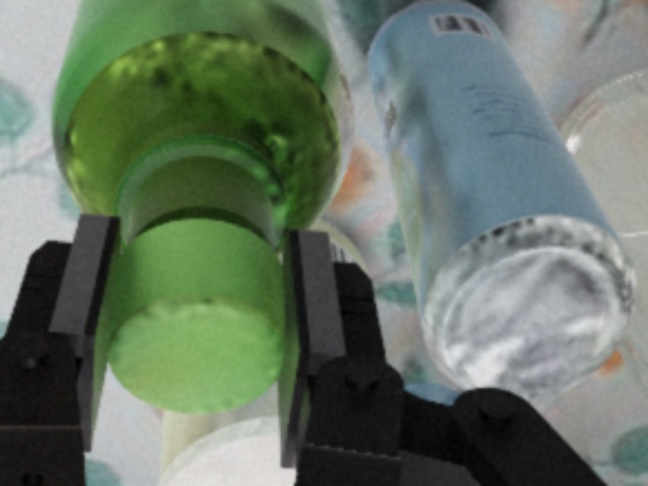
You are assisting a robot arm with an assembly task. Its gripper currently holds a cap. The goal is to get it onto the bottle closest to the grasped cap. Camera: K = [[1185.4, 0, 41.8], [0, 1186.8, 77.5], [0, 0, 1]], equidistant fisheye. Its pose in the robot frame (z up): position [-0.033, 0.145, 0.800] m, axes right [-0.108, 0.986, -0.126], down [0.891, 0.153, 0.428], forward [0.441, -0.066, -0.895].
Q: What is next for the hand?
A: Tilt the cap's back end 10° nearer to the camera, pivoting on its leading end. Then push it straight on.
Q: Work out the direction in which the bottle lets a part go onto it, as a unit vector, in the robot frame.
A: [0.00, 0.00, -1.00]
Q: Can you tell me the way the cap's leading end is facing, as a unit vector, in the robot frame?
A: [-0.17, -0.03, -0.99]
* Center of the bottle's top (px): [200, 271]
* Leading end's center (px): [198, 282]
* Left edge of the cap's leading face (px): [112, 280]
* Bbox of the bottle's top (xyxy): [124, 206, 276, 331]
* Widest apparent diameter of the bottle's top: 152 px
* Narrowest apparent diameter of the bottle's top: 124 px
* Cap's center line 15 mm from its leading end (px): [196, 348]
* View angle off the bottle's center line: 35°
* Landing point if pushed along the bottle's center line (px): [198, 273]
